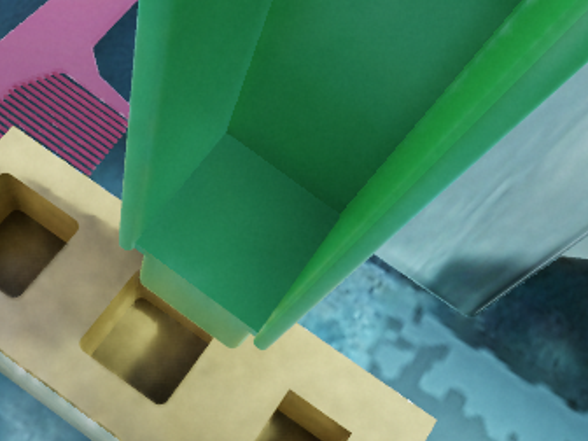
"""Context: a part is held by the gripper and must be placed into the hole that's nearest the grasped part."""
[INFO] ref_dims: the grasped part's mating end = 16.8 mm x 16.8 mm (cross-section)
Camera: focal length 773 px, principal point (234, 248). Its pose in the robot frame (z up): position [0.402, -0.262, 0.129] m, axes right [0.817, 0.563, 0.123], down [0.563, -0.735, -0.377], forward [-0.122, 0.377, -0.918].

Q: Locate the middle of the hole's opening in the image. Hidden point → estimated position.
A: (150, 334)
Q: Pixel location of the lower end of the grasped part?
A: (219, 271)
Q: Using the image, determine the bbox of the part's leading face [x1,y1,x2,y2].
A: [134, 193, 299, 355]
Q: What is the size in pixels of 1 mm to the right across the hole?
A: 6.1
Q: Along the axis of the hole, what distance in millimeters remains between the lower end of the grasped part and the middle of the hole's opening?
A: 23.1 mm
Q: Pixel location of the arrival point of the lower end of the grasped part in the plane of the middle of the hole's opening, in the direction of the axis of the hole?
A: (204, 320)
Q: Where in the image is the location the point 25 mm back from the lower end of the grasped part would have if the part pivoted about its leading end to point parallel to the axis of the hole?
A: (242, 192)
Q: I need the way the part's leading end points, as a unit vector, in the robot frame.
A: [-0.08, 0.03, -1.00]
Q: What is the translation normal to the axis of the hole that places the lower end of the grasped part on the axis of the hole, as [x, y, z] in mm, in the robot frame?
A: [-5.7, -7.4, 0.0]
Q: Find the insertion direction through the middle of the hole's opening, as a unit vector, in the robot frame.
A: [0.00, 0.00, -1.00]
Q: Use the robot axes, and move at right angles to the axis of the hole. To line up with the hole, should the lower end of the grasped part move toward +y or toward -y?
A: -y
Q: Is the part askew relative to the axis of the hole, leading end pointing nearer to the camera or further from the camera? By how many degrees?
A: Further, 4°
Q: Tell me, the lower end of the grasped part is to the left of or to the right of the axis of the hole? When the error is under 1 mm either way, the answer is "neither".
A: Right
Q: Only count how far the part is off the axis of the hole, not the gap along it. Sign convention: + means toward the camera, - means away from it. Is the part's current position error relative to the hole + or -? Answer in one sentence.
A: The error is -.
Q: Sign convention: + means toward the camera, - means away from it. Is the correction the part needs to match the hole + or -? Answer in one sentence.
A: The correction is +.
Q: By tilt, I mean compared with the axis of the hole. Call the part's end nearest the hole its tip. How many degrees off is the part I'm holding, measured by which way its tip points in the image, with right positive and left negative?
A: -3°
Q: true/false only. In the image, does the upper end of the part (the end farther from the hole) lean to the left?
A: false
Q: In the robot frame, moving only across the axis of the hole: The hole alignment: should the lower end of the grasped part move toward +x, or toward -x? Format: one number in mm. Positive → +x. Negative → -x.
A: -5.7
